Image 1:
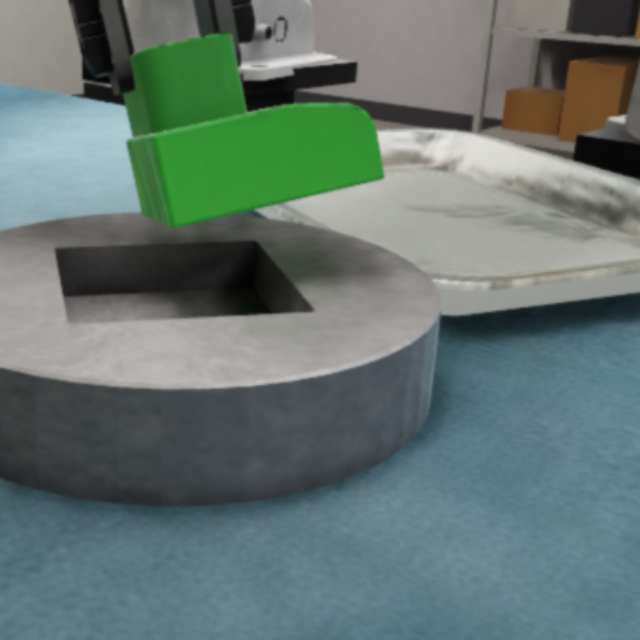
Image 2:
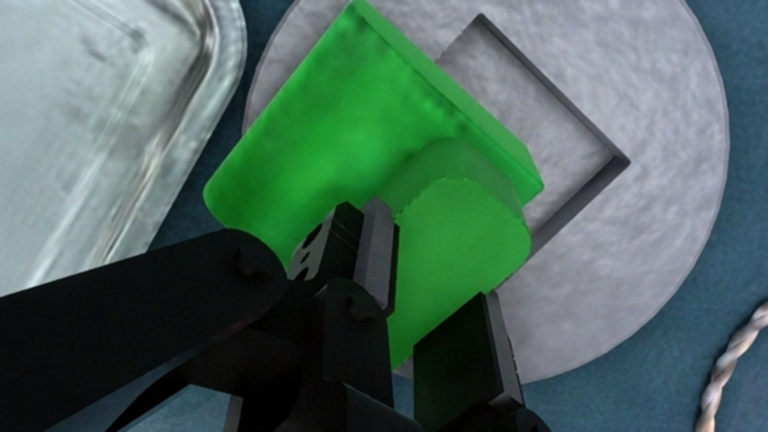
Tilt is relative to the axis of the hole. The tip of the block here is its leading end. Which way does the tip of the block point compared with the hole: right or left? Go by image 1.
Right

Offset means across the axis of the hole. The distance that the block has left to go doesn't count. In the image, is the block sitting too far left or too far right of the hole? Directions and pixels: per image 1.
Right

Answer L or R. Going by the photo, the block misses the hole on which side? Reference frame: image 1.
R

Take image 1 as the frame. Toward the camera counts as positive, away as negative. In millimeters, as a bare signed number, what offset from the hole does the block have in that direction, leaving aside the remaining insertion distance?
-24.2

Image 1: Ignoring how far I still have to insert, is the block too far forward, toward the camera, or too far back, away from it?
It's too far back.

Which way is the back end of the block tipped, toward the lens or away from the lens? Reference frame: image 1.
Away from the lens

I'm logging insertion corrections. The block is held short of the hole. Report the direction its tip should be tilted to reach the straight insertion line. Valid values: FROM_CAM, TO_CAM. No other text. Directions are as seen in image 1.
FROM_CAM

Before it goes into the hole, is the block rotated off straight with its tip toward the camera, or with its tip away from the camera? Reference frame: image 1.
It's rotated with its tip toward the camera.
